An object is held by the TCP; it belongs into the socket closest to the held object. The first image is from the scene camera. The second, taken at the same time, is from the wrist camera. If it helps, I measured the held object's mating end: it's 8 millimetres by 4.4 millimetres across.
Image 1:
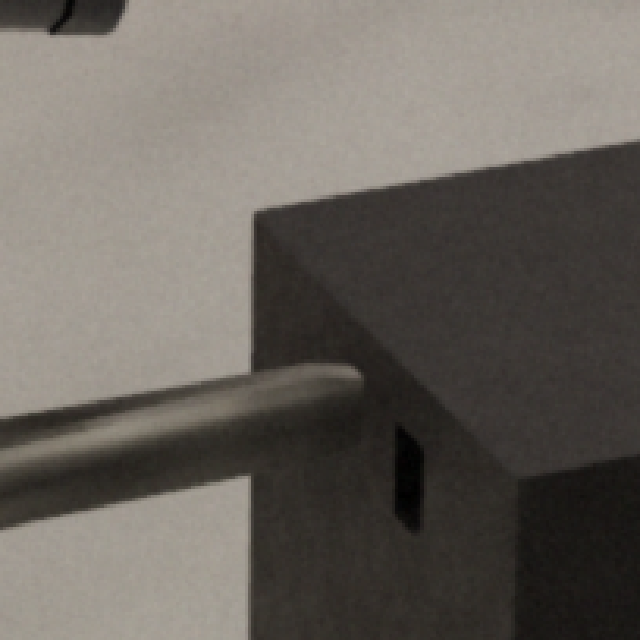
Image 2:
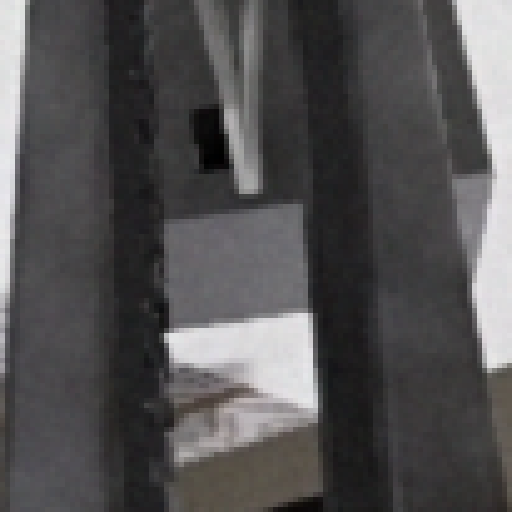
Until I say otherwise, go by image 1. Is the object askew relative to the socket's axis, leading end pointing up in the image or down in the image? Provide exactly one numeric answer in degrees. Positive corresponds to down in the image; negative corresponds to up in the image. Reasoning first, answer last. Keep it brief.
Leading end at (356, 403)
20 mm back along its center line: (133, 447)
If it were straight, that would be at (135, 447)
The difference has a component of 0.2 px down in the image
At about 12.24 px/mm, that's 0.2 / 12.24 = 0.0 mm
Its tail end leans asin(0.0 / 20) = 0° that way
Answer: 0
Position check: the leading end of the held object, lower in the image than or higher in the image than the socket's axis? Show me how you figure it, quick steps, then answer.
Leading end at (356, 403), socket at (408, 482)
Gap along the axis ≈ 3.3 mm
Pushed straight in, it lands at (392, 395)
Its miss has a component of 88.0 px up in the image
Scale that way ≈ 12.02 px/mm
Offset = 88.0 / 12.02 = 7.3 mm
Answer: higher
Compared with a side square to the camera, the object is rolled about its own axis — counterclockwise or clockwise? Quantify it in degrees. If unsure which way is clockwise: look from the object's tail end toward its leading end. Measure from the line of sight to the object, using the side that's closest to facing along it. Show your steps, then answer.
Across its leading end, its midline runs from (354, 437) to (357, 368)
Square to the camera, that would run from (364, 442) to (348, 363)
So it's rolled about 34° clockwise
Answer: clockwise, 34°
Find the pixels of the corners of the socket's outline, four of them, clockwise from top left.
(396, 421), (423, 448), (421, 543), (394, 515)
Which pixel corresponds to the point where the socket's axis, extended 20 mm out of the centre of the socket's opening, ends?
(189, 527)
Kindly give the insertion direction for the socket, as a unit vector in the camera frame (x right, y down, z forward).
[0.90, -0.16, 0.41]
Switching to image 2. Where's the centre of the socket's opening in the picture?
(214, 138)
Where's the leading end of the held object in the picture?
(248, 169)
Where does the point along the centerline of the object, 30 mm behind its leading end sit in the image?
(235, 47)
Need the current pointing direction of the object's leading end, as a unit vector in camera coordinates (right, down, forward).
[0.03, 0.58, 0.81]
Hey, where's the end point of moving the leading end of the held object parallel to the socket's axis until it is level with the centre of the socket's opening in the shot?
(249, 181)
